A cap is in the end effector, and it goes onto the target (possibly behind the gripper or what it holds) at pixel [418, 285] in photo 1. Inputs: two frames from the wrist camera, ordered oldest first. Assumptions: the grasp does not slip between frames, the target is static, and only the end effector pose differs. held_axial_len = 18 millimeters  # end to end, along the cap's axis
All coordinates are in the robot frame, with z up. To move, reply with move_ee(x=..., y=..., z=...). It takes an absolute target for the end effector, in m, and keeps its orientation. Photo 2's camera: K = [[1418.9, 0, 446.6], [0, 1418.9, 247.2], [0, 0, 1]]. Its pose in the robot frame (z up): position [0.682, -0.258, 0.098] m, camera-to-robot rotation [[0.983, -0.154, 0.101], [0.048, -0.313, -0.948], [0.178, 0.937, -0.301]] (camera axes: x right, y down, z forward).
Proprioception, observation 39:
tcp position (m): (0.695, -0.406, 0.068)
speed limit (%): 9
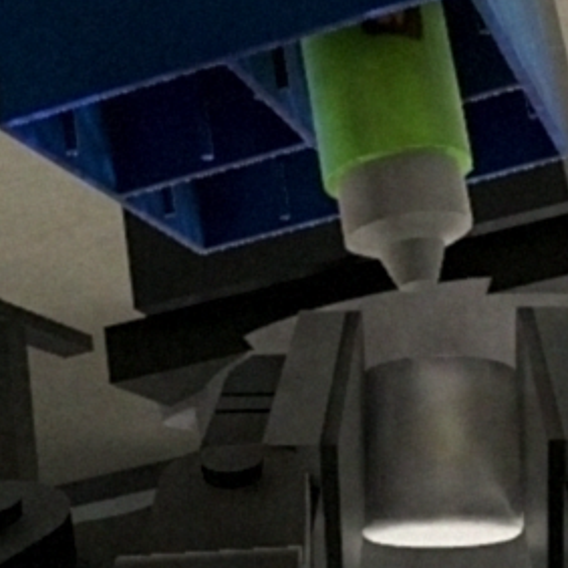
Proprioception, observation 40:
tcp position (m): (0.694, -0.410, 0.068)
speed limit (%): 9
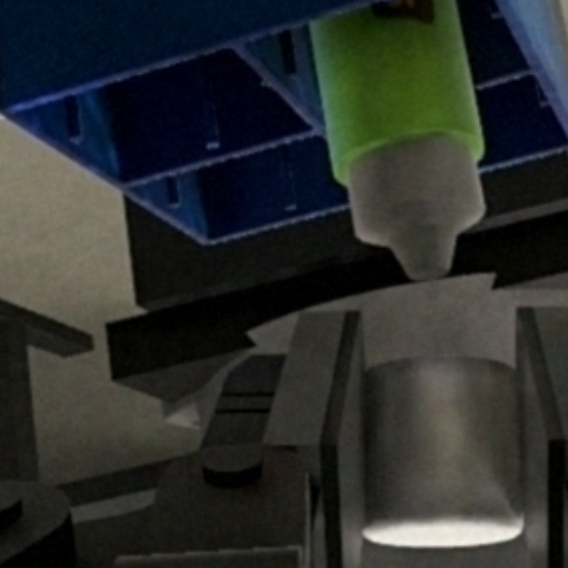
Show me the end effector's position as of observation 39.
(0.695, -0.406, 0.068)
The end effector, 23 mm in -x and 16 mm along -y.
move_ee(x=0.671, y=-0.426, z=0.068)
